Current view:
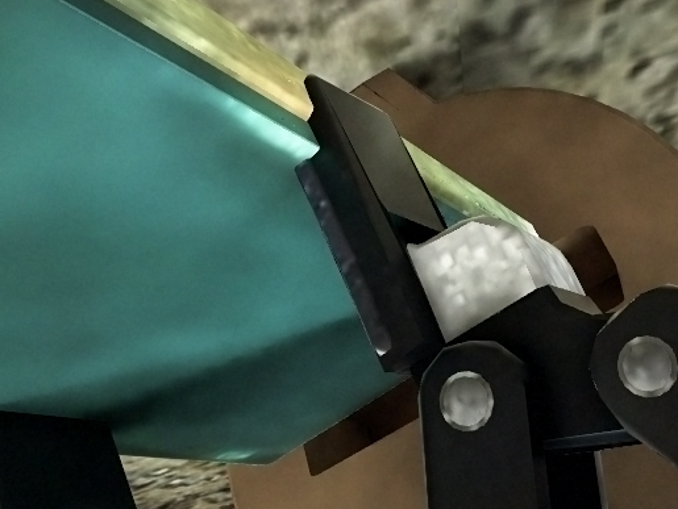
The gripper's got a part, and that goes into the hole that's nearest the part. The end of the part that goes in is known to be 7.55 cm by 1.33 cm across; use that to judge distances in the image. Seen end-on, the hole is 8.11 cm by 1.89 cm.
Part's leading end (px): (396, 351)
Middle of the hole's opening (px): (446, 353)
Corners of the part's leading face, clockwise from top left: (255, 410), (533, 225), (563, 281), (270, 467)
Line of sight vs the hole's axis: 32°
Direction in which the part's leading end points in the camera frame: [0.53, 0.30, 0.79]
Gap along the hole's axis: 13.5 mm
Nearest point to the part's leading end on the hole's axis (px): (413, 339)
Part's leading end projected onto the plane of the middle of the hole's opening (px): (430, 365)

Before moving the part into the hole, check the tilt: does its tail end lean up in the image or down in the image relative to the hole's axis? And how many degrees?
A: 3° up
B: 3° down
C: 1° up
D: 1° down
B

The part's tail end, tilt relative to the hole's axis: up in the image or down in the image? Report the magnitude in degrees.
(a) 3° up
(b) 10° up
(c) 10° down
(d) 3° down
d

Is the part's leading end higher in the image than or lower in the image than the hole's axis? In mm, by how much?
Lower, 3.6 mm

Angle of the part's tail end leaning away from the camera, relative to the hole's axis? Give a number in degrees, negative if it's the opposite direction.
-1

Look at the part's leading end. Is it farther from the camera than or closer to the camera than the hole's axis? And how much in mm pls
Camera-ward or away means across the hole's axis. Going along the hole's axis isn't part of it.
Farther, 2.6 mm

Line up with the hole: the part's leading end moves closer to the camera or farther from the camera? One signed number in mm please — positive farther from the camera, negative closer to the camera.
-2.6

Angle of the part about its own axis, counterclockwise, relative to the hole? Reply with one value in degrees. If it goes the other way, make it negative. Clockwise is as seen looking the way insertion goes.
1

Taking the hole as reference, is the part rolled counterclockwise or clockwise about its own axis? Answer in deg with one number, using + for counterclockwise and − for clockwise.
1
